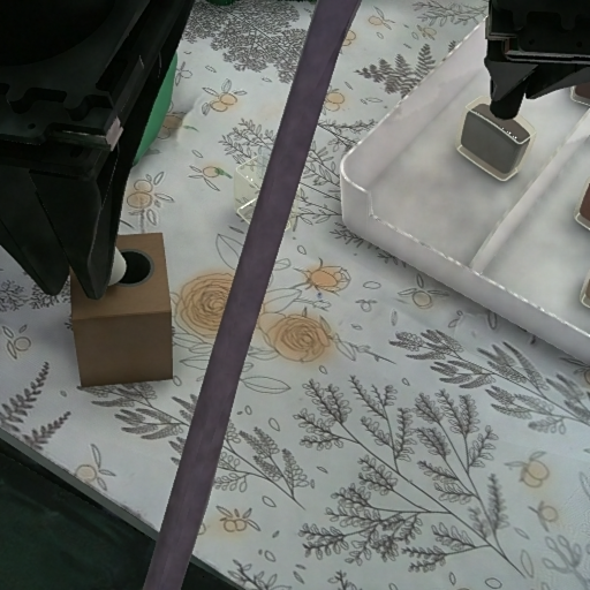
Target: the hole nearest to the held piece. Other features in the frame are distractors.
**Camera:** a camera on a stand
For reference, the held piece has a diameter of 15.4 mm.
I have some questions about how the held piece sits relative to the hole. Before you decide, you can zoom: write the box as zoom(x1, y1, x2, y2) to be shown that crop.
zoom(30, 180, 180, 330)
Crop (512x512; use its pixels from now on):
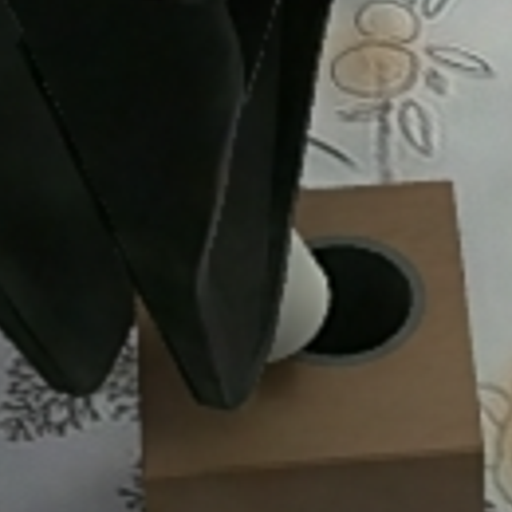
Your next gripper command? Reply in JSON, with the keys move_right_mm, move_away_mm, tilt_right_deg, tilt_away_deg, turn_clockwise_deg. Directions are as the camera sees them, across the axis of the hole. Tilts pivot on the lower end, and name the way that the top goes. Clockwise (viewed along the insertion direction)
{"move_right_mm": 8.3, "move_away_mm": 5.8, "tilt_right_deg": 17, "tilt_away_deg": 8, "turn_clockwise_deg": 0}
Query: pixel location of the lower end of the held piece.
[269, 310]
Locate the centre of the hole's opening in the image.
[338, 300]
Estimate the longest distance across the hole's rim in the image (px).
148
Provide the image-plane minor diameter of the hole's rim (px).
111
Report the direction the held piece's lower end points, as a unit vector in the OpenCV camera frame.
[0.19, 0.47, 0.86]
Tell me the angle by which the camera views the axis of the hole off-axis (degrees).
40
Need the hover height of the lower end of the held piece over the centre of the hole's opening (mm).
6
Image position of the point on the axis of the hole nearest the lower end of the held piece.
[336, 268]
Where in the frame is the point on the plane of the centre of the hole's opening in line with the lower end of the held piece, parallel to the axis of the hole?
[272, 341]
